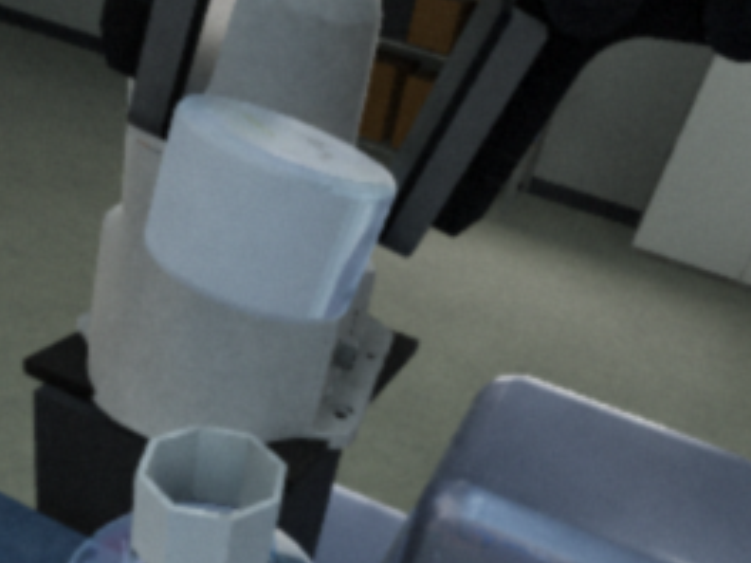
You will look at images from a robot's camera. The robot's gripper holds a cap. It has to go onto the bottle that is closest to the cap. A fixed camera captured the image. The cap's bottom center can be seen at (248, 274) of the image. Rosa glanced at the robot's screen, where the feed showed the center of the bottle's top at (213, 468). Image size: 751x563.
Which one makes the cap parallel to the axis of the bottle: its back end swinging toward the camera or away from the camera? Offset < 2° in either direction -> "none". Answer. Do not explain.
toward
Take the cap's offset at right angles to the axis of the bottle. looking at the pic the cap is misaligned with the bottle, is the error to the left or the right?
to the right
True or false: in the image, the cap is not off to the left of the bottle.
True
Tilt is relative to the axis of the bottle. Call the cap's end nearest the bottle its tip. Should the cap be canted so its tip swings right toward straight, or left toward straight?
Right
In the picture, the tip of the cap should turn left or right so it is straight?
right
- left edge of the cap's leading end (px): (143, 238)
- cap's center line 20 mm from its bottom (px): (289, 148)
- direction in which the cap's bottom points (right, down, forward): [-0.36, 0.79, 0.50]
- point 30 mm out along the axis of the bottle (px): (234, 320)
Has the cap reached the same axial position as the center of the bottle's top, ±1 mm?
no
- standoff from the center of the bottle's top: 36.9 mm
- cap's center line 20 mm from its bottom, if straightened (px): (267, 143)
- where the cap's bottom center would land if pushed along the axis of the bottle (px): (220, 460)
